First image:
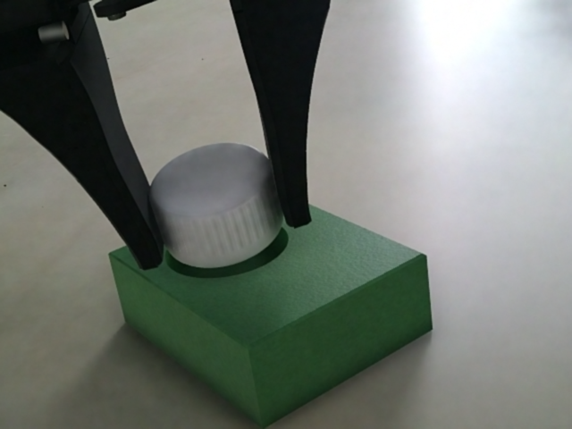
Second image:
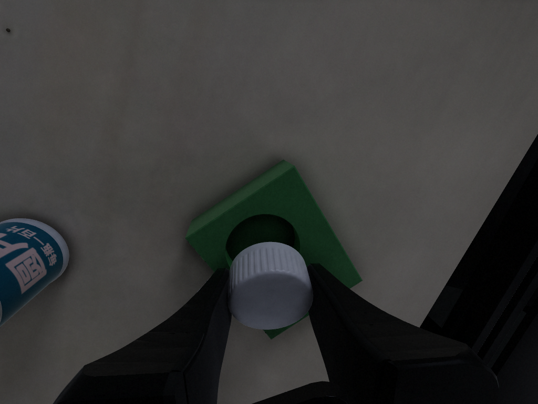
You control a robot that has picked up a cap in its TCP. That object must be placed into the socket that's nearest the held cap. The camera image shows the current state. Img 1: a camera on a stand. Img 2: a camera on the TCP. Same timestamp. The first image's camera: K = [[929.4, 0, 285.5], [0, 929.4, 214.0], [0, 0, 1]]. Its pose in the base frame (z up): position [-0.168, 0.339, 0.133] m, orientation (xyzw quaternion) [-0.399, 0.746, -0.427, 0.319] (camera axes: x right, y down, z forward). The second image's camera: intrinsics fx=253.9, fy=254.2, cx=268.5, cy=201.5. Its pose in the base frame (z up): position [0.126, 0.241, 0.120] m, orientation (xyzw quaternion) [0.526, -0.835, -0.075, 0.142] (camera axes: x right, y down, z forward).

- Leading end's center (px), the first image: (224, 226)
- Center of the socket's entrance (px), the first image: (226, 246)
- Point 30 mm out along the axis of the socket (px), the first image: (209, 155)
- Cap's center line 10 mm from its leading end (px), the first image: (215, 200)
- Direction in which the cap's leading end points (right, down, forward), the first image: [0.19, 0.76, 0.62]
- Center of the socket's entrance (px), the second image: (263, 249)
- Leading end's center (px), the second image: (268, 271)
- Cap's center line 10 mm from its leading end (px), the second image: (269, 288)
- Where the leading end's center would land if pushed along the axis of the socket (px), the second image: (265, 261)
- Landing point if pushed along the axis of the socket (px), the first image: (229, 255)
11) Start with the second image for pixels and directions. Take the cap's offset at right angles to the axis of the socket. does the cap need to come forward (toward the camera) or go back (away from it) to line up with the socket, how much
forward, 6 mm
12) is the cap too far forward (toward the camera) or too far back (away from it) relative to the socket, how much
too far back, 6 mm
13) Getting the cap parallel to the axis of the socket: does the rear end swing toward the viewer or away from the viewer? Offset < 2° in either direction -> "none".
Toward
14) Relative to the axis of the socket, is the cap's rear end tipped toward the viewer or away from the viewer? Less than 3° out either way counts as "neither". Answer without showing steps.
Away
